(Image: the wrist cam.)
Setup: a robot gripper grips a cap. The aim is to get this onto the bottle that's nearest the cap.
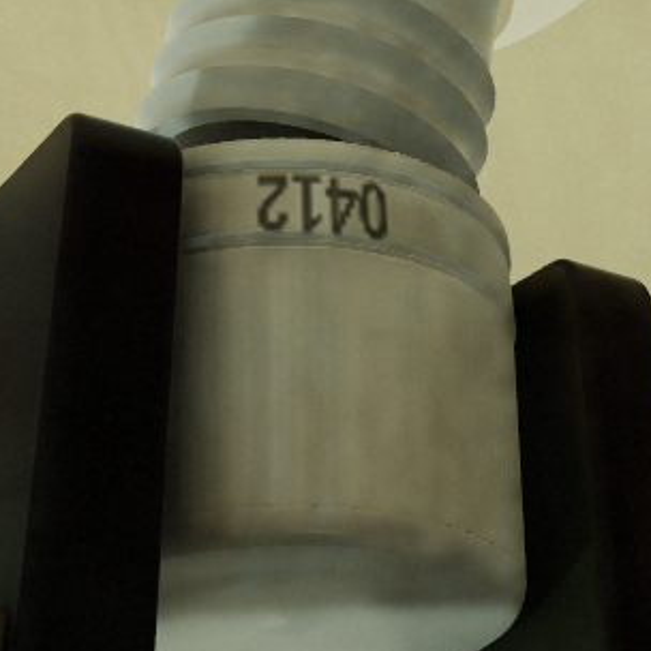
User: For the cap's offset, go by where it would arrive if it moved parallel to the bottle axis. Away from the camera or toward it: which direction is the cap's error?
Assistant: Toward the camera.
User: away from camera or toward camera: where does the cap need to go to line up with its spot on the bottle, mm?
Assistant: away from camera, 3 mm
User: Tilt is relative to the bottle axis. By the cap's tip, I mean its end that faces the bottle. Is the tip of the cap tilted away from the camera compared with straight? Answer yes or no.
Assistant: yes
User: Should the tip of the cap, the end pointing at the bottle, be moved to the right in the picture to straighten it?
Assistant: Yes
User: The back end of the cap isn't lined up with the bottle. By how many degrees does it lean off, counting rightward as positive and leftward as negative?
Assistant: +14°
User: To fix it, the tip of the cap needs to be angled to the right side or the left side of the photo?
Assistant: It needs to be angled to the right side.
